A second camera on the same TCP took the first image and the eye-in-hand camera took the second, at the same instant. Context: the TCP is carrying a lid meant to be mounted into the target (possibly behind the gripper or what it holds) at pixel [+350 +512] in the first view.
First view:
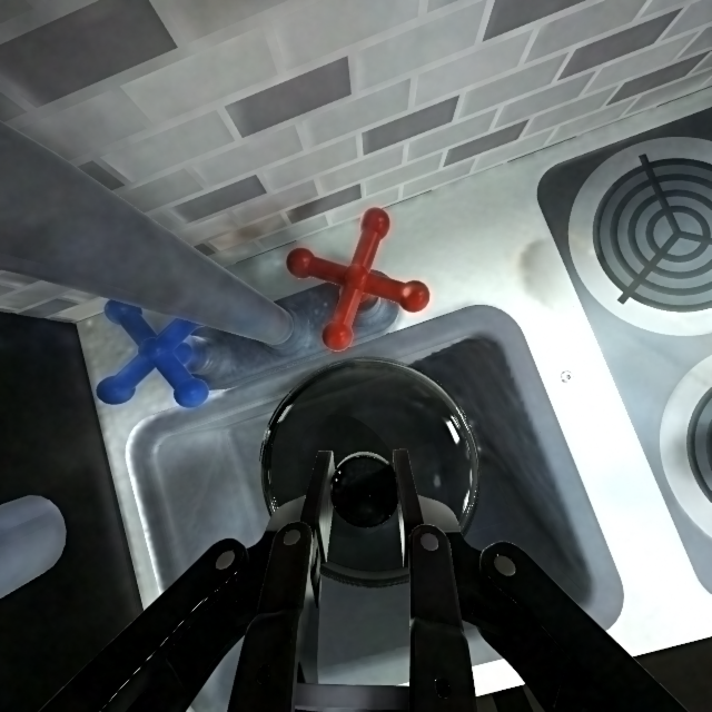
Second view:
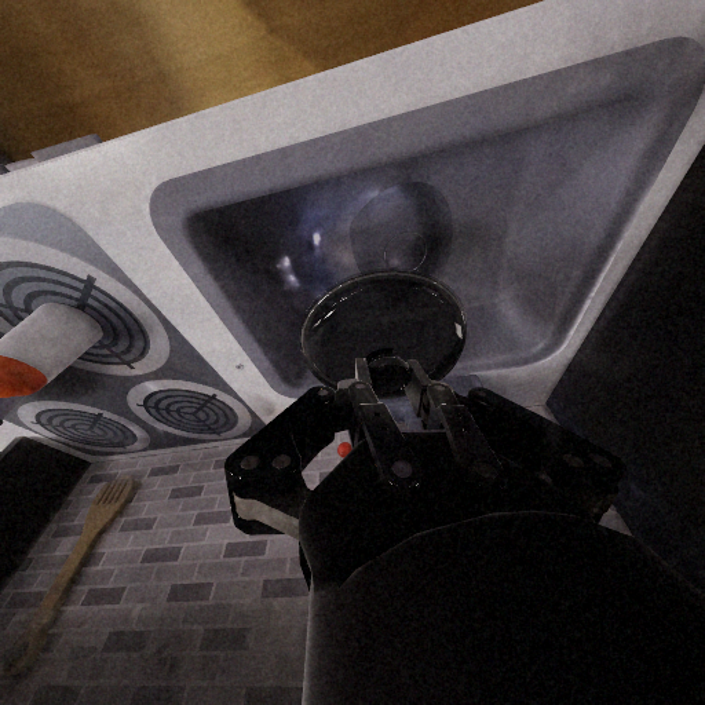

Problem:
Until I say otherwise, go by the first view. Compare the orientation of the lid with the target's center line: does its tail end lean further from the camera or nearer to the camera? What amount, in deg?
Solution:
0°
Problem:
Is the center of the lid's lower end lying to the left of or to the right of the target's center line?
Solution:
Right
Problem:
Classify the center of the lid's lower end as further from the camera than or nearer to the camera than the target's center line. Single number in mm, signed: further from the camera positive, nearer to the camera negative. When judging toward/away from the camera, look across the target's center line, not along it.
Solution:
-32.2
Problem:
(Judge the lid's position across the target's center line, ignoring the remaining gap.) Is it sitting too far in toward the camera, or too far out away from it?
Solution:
Too far in toward the camera
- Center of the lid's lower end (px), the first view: [367, 464]
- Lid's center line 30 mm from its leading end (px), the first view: [364, 486]
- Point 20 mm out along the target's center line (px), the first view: [346, 532]
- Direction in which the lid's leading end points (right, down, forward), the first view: [0.09, 0.07, 0.99]
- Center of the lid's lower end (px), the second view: [381, 342]
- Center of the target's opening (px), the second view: [404, 301]
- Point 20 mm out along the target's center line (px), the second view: [409, 320]
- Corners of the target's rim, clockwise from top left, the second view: [175, 217], [674, 85], [544, 353], [291, 392]
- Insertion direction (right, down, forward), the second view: [-0.03, -0.71, 0.70]
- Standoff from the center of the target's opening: 9.0 mm
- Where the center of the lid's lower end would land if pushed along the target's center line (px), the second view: [380, 334]
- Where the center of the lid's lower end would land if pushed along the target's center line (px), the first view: [368, 459]
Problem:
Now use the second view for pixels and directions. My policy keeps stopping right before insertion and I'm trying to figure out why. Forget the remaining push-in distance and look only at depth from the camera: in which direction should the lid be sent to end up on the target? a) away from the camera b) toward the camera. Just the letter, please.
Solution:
b
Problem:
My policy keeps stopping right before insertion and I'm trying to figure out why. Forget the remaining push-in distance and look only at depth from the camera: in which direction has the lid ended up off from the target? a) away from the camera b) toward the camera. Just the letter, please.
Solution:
a
